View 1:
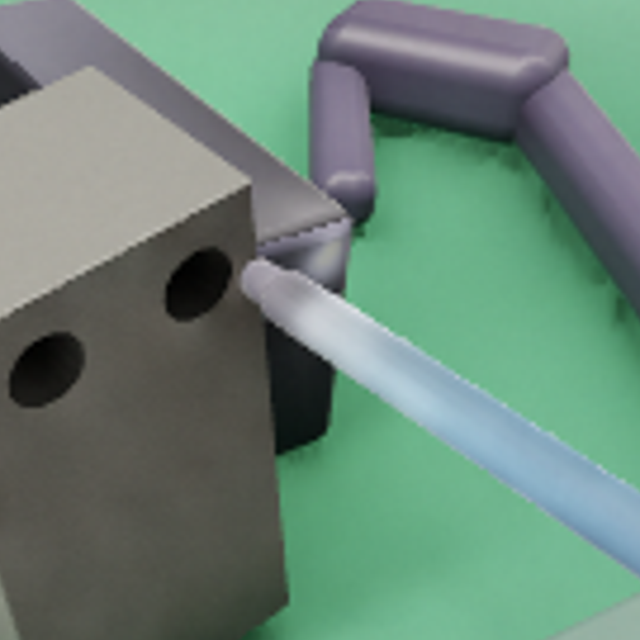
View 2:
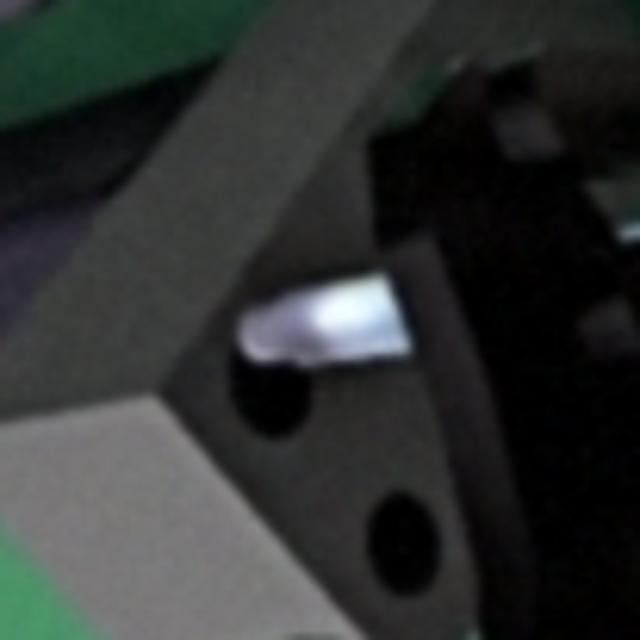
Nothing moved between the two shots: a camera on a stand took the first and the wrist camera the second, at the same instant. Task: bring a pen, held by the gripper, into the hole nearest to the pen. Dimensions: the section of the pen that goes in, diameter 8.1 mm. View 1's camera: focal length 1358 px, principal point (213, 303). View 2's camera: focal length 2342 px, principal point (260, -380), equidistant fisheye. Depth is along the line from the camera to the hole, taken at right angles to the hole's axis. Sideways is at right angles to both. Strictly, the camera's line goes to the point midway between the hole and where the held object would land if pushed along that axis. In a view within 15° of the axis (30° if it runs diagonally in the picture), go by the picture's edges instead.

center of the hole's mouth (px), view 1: (198, 285)
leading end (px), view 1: (255, 276)
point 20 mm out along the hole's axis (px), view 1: (284, 356)
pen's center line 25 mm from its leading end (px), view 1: (368, 352)
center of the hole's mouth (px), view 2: (271, 384)
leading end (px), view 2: (259, 333)
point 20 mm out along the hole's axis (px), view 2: (401, 357)
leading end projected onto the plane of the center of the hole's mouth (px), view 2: (232, 339)
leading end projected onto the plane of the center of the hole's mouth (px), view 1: (236, 262)
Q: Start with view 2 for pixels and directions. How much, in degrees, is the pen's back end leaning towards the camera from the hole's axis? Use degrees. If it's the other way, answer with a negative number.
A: 4.7
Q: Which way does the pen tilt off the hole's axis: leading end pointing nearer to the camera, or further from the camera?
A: further
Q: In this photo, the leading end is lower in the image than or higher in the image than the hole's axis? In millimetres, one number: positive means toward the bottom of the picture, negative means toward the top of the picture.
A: -6
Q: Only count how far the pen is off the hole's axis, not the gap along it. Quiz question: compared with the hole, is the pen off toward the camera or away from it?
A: Toward it
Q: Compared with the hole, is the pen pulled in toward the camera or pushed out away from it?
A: Pulled in
